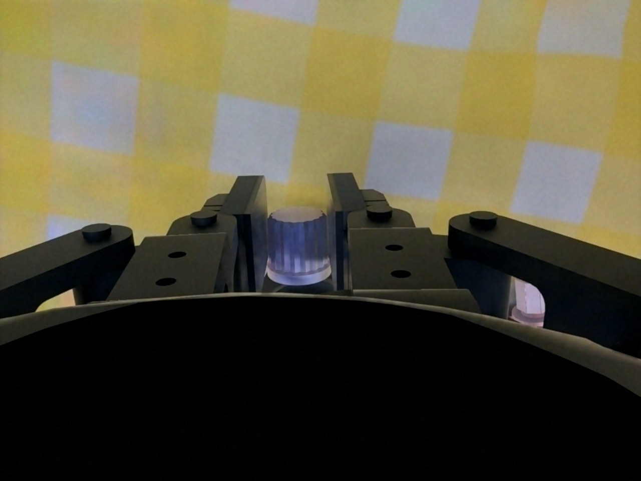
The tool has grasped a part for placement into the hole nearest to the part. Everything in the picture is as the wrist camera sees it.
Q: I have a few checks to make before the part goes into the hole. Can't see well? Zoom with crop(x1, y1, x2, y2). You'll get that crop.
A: crop(230, 150, 400, 320)
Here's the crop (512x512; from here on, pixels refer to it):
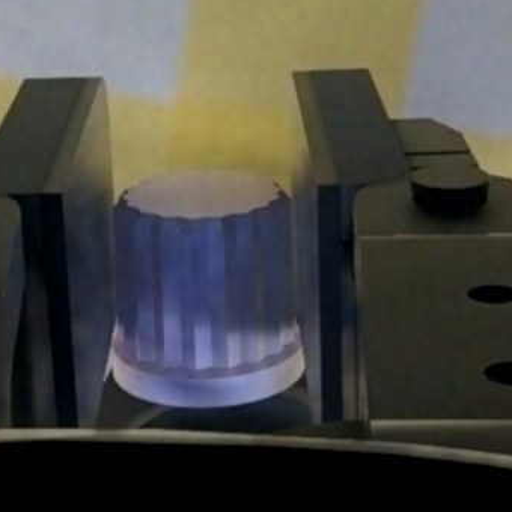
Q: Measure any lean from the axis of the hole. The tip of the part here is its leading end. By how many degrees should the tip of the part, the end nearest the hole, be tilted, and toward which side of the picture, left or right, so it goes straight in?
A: 9° to the right
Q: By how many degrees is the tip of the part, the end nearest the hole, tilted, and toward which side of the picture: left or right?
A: 9° to the left
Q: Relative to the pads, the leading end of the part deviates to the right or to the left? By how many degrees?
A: 0°
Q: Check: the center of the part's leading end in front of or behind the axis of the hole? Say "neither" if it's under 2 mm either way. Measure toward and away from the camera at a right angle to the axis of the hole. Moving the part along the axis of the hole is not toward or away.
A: neither
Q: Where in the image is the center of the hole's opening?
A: (218, 436)
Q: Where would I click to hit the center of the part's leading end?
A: (209, 366)
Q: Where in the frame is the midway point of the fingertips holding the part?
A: (201, 208)
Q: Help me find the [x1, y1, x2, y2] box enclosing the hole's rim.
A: [121, 391, 316, 486]
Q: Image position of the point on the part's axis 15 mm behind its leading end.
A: (202, 207)
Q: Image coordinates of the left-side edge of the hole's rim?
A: (120, 457)
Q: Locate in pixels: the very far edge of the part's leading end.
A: (201, 330)
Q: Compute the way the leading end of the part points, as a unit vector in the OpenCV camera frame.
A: [0.02, 0.93, 0.35]
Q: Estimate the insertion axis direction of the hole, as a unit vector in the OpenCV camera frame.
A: [0.18, 0.92, 0.35]
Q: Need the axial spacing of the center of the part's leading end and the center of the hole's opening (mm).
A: 6.7 mm
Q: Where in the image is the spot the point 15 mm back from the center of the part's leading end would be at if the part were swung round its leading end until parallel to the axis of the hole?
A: (175, 210)
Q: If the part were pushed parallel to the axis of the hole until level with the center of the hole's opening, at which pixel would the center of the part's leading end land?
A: (223, 433)
